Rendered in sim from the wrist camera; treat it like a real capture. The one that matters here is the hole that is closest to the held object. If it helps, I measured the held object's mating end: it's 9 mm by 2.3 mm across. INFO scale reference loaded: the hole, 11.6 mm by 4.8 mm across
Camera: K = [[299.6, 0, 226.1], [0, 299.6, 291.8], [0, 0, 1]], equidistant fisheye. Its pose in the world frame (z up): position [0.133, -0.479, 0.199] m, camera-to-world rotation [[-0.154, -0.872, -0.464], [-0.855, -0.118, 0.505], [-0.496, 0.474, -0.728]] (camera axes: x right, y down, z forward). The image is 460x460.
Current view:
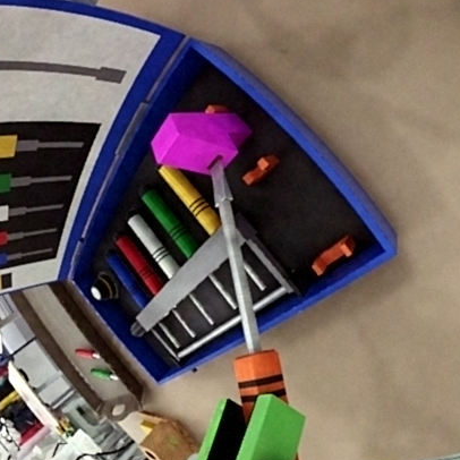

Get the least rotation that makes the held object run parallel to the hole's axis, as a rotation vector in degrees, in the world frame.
[7, -3, 6]
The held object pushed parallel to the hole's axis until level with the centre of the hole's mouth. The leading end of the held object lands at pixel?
[214, 162]
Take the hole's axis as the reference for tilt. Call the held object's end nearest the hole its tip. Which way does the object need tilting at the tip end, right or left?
Left
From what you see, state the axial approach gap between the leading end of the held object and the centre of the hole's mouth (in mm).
1.6
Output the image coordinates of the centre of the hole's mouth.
[215, 162]
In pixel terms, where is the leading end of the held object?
[215, 164]
